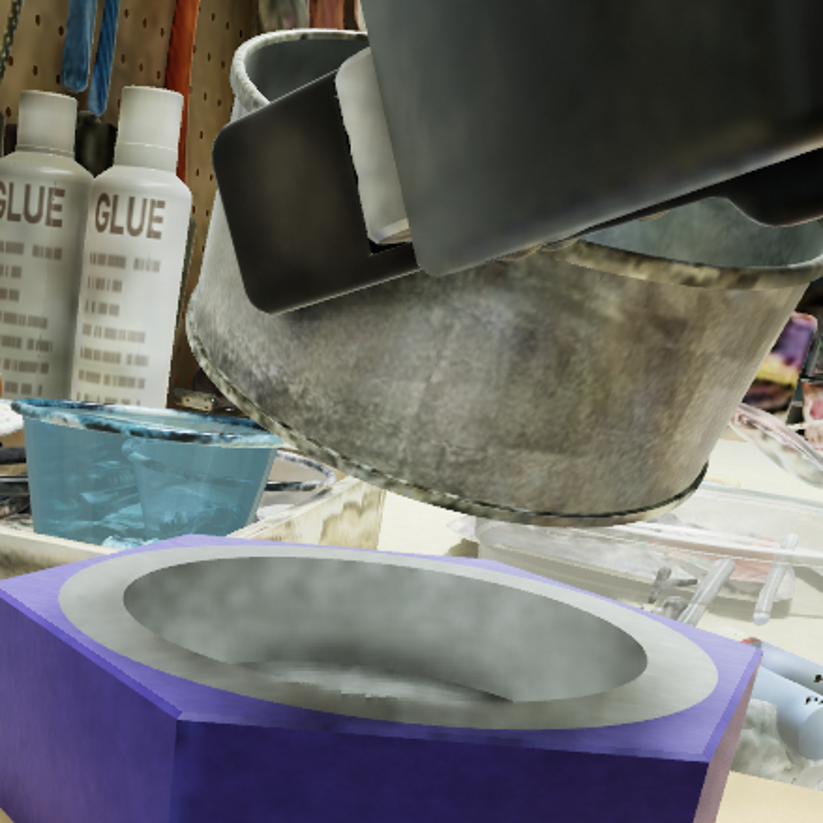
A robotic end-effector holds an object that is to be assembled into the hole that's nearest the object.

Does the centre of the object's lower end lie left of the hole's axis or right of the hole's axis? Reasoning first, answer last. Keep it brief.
Bottom at (446, 378), hole at (380, 615)
Gap along the axis ≈ 37.9 mm
Pushed straight in, it lands at (409, 612)
Its miss has a component of 28.3 px right
Scale that way ≈ 5.99 px/mm
Offset = 28.3 / 5.99 = 4.7 mm
Final answer: Right

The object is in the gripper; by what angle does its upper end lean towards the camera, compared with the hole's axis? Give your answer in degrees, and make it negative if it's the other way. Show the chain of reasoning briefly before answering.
If it were straight, the object would be seen about 87° from end-on
It's seen about 68° from end-on
Its upper end leans 87 - 68 = 19° towards the camera, so its bottom points away from the camera
Final answer: 19

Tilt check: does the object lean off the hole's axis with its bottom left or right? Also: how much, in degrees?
11° left

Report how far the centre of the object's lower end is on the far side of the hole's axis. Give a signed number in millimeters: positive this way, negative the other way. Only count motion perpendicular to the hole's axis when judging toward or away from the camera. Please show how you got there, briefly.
Bottom at (446, 378), hole at (380, 615)
Gap along the axis ≈ 37.9 mm
Pushed straight in, it lands at (409, 612)
Its miss has a component of 7.1 px away from the camera
Scale that way ≈ 1.42 px/mm
Offset = 7.1 / 1.42 = 5.0 mm
Final answer: 5.0
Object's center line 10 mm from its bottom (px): (468, 316)
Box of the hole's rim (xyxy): [123, 556, 647, 702]
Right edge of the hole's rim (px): (645, 650)
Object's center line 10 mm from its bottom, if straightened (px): (456, 309)
